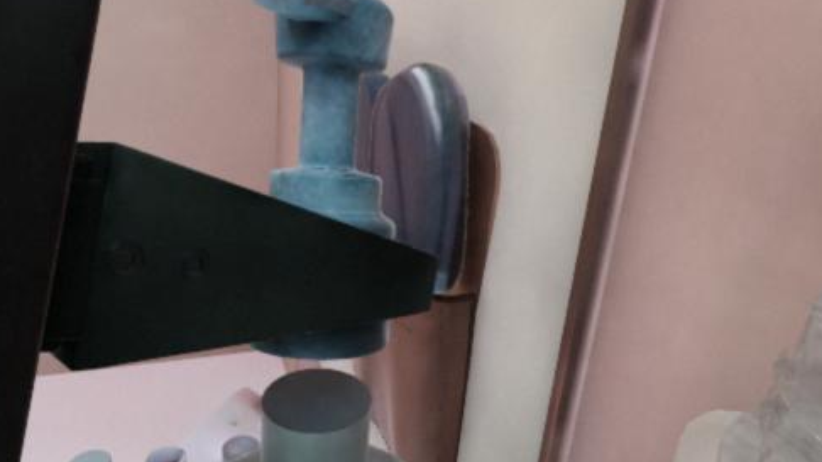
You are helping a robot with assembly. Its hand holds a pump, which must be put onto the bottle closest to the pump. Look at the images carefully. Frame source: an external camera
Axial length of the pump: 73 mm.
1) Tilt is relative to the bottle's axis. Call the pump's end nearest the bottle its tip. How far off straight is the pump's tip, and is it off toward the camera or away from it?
16.6°, toward the camera
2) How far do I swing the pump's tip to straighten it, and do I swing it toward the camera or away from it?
16.6°, away from the camera
